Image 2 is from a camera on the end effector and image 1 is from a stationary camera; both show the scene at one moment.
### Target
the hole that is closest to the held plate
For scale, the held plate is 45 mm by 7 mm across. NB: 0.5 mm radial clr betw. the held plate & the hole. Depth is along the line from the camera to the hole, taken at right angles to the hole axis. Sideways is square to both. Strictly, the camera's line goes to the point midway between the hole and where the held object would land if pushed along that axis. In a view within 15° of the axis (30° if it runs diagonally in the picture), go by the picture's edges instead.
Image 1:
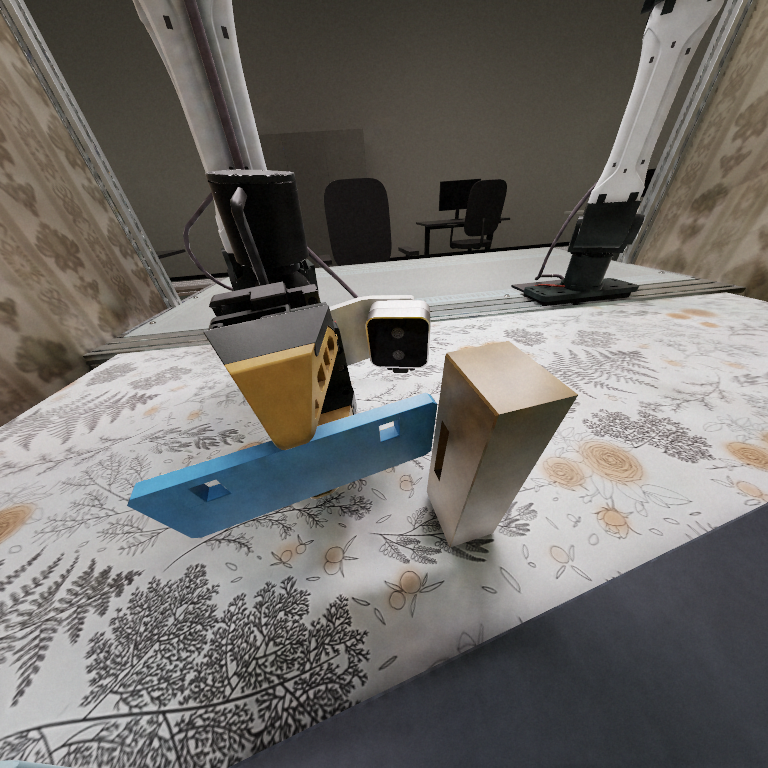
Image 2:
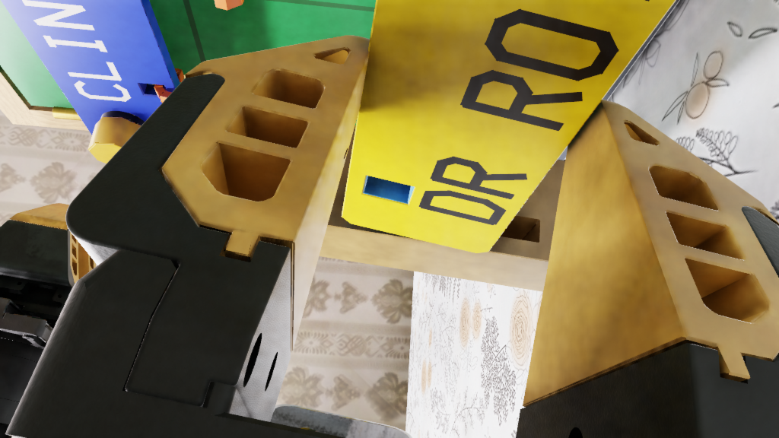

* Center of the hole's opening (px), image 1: (440, 453)
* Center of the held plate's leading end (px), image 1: (431, 424)
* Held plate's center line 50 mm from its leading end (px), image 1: (337, 457)
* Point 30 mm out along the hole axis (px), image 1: (387, 467)
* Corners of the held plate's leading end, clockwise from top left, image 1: (431, 392), (438, 402), (431, 451), (425, 442)
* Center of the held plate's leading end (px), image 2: (415, 228)
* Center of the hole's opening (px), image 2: (468, 219)
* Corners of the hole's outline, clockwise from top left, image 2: (397, 196), (540, 219), (539, 242), (394, 219)
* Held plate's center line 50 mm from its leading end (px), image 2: (456, 133)
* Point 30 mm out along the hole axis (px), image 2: (493, 176)
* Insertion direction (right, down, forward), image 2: [-0.10, 0.38, 0.92]
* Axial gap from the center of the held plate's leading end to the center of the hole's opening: 3.6 mm
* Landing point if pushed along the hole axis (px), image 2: (414, 233)
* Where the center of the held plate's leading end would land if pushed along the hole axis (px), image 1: (437, 423)

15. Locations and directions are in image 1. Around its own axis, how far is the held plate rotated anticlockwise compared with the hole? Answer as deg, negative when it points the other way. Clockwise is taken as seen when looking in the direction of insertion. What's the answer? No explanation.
-4

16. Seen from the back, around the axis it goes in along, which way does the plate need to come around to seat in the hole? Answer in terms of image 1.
Counterclockwise

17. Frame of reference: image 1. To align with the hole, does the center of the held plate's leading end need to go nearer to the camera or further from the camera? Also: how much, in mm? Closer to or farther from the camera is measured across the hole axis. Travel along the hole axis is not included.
Further, 9.4 mm

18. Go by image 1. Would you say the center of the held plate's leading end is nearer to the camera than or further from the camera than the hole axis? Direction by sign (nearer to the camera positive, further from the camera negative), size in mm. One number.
+9.4

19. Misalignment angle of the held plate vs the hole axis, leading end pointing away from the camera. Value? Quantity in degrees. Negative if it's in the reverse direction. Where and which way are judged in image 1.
+1

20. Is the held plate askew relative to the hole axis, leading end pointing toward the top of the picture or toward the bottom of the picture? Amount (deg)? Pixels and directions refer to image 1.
Up, 5 degrees

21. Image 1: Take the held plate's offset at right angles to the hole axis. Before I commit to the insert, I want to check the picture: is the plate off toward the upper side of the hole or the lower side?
It's off toward the upper side in the picture.

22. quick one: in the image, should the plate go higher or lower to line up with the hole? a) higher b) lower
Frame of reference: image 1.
b

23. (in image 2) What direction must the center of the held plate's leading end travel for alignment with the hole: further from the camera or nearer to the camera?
Further

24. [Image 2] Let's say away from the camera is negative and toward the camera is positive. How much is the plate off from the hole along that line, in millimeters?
+12.3 mm
